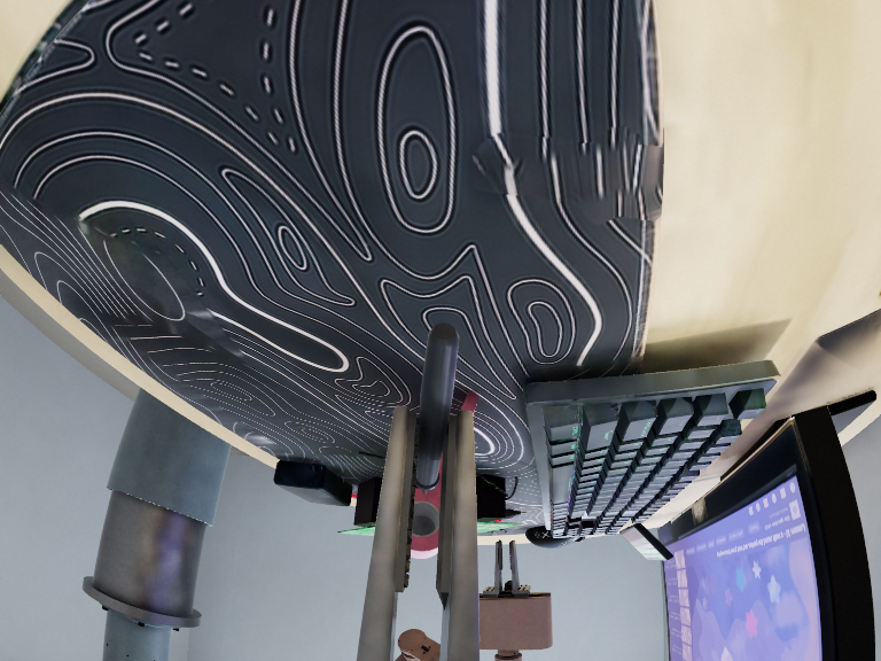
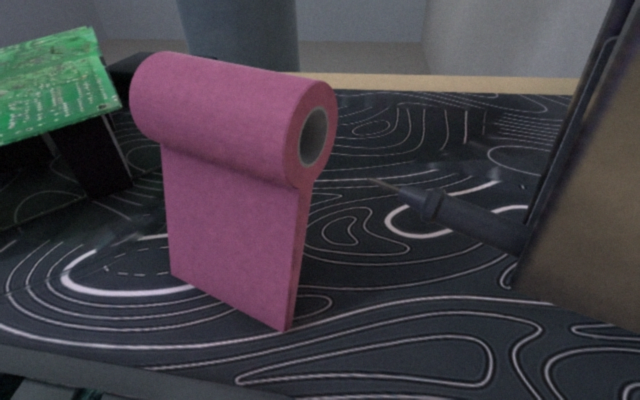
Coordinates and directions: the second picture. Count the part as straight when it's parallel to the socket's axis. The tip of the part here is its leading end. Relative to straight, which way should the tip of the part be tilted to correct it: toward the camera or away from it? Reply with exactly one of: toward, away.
away
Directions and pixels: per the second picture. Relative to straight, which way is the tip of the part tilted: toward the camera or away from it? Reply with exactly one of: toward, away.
toward
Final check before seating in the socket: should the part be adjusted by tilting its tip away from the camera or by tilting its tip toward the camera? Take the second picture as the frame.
It should be adjusted by tilting its tip 3.5° away from the camera.
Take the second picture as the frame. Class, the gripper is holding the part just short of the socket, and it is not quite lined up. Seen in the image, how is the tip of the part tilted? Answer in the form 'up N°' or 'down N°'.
up 5.9°
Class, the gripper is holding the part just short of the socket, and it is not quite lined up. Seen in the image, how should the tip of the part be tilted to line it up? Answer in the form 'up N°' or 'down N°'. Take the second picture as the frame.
down 5.9°
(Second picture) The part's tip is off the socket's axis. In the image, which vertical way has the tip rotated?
Up
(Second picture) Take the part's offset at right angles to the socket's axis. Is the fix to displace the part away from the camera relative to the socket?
No
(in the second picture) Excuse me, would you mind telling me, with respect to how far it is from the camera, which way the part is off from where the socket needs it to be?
Too far from the camera
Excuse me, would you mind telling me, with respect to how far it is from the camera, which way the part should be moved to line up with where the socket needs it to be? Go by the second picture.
Nearer the camera
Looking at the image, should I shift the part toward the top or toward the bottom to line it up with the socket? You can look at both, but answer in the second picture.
Shift it toward the top of the image.
